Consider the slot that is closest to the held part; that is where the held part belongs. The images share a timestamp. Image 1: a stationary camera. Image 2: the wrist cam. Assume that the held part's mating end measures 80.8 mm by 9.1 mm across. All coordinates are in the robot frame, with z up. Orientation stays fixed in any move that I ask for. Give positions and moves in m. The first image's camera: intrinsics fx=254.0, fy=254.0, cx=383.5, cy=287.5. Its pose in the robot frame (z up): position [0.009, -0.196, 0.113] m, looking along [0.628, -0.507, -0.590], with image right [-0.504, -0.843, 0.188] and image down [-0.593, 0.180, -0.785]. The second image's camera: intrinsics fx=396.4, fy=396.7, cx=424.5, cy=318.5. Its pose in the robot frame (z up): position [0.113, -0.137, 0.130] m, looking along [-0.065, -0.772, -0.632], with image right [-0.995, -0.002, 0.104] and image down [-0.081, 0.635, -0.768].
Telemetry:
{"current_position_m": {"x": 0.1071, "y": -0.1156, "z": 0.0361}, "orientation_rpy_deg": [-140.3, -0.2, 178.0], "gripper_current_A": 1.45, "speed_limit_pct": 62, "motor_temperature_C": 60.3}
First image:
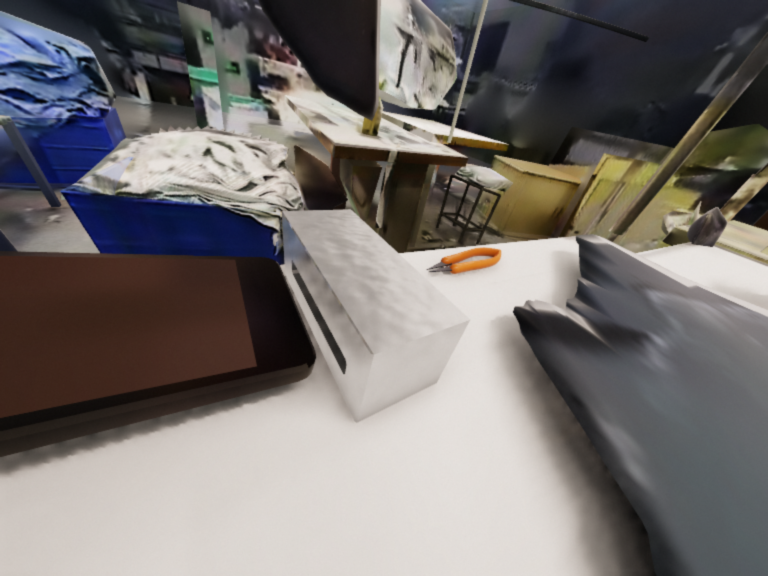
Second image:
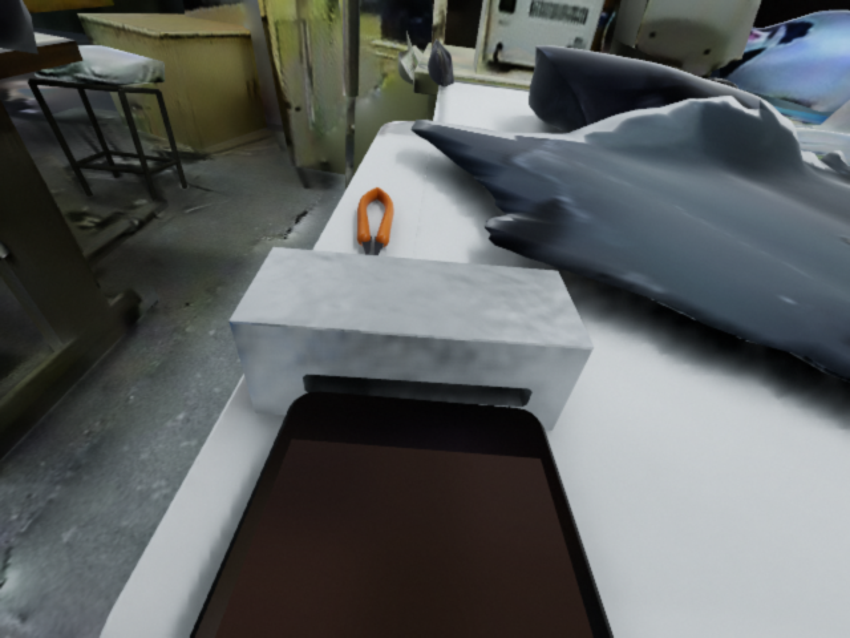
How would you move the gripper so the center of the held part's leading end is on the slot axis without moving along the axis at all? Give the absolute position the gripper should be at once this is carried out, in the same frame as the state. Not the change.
{"x": 0.1068, "y": -0.1156, "z": 0.0325}
